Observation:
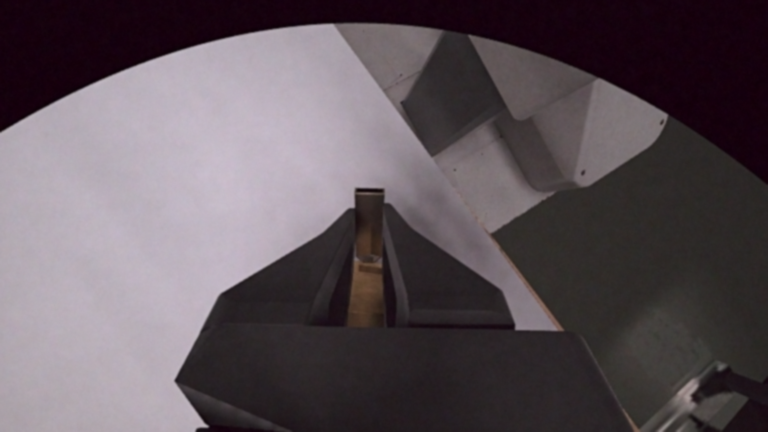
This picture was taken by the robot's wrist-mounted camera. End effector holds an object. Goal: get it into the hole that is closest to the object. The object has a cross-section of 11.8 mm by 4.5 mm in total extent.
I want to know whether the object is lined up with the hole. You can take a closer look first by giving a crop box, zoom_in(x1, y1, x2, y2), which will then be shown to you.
zoom_in(290, 150, 440, 300)
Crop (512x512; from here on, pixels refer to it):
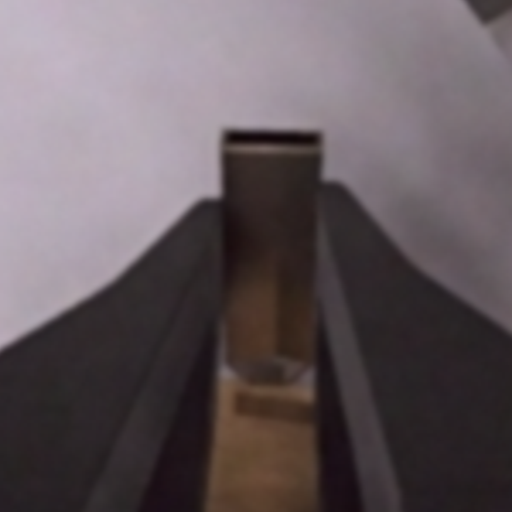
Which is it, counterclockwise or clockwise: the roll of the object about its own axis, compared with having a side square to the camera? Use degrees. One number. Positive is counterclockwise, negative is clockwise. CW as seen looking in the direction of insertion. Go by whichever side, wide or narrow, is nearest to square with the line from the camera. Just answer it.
-1
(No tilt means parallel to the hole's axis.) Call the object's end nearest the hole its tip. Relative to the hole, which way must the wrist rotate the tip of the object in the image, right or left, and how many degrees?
Left, 7 degrees
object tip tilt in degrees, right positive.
7
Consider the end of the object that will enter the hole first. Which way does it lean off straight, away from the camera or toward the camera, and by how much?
Away from the camera, 15°
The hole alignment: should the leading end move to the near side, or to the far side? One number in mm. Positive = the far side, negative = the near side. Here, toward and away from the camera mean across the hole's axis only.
0.6
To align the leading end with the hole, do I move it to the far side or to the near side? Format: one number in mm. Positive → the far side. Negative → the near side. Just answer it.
0.6
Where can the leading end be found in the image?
(269, 375)
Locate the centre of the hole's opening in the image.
(282, 409)
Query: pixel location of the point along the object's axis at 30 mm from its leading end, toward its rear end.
(271, 191)
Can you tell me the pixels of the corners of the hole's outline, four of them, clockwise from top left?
(235, 391), (329, 404), (331, 427), (233, 414)
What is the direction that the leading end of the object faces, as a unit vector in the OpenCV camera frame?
[-0.04, 0.81, 0.59]
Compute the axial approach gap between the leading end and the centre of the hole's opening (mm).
5.2 mm
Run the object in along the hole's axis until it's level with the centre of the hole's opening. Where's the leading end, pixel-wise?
(263, 408)
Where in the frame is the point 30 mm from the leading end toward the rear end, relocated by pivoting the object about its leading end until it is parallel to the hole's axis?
(305, 166)
